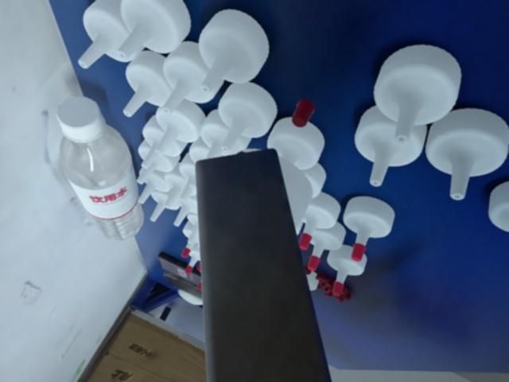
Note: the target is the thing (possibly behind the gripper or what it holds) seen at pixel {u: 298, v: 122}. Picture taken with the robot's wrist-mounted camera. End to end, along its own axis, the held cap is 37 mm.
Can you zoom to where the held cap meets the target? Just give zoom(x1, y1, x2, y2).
zoom(190, 80, 340, 230)
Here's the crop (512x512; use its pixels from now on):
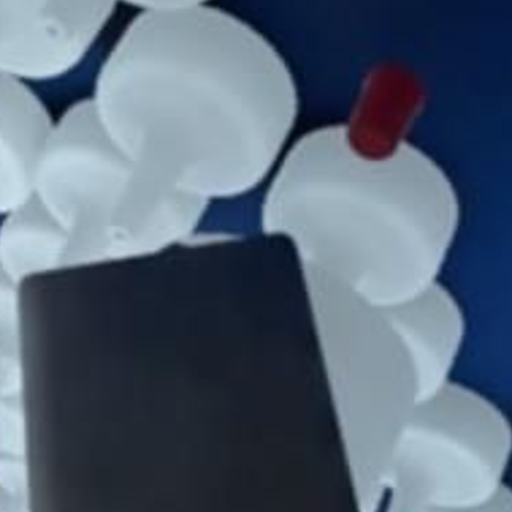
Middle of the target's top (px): (369, 144)
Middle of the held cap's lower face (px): (278, 337)
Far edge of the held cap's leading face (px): (249, 398)
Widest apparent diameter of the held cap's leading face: 302 px
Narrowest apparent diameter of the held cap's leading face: 151 px
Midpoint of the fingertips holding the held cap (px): (181, 389)
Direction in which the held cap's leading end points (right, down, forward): [0.44, -0.78, 0.45]
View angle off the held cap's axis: 60°
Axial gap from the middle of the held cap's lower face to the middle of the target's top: 34 mm
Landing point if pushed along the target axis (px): (379, 124)

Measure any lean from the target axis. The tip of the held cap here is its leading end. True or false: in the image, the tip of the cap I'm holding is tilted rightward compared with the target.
True

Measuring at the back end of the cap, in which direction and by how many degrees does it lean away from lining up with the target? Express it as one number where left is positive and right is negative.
+3°

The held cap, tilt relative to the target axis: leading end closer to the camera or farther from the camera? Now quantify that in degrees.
Closer, 1°

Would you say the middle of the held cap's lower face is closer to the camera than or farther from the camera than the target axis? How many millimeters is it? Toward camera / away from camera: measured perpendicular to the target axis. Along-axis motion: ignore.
Closer, 4 mm
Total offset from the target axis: 4 mm
